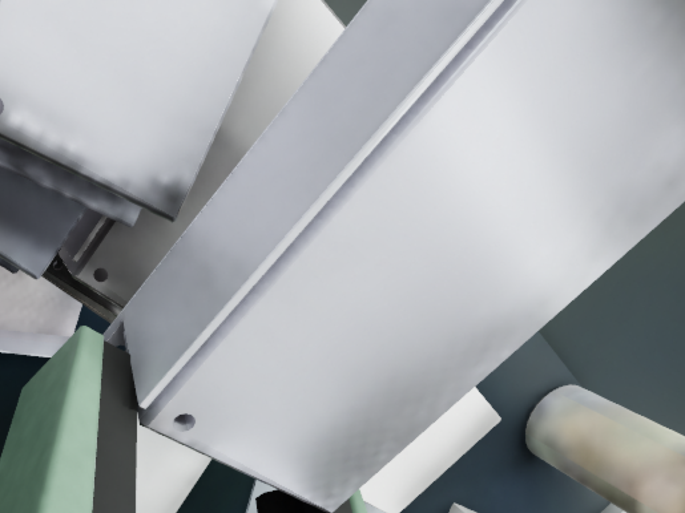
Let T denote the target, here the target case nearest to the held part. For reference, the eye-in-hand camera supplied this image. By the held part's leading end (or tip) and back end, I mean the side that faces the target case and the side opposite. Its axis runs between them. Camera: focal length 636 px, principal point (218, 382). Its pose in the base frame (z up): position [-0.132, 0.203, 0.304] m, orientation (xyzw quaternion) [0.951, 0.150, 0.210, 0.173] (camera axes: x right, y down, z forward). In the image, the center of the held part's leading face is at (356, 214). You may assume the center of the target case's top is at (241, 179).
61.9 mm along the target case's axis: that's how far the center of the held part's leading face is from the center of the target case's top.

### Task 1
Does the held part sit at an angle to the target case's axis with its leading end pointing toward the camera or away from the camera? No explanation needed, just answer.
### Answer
Away
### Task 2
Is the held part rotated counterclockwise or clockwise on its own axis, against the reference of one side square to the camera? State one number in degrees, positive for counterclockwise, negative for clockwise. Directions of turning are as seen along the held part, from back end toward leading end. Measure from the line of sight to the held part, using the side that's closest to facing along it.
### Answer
4
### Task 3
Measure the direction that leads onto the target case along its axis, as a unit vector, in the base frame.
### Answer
[0.00, 0.00, -1.00]
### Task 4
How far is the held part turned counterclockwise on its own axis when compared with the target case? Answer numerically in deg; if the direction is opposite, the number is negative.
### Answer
2
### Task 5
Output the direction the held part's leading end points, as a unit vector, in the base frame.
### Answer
[0.04, 0.25, -0.97]
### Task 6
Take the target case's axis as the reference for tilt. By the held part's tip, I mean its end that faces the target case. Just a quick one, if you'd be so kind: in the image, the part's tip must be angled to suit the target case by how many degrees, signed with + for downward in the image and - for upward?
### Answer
+14°
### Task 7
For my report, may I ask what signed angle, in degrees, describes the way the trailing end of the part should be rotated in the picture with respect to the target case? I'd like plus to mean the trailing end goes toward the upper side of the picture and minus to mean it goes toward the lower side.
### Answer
+14°
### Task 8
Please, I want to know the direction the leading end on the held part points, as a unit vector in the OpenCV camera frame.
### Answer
[-0.21, -0.60, 0.78]
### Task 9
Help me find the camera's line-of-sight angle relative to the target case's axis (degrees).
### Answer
23
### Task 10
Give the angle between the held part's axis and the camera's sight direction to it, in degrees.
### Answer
33
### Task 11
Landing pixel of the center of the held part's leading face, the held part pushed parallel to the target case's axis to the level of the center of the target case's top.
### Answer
(240, 178)
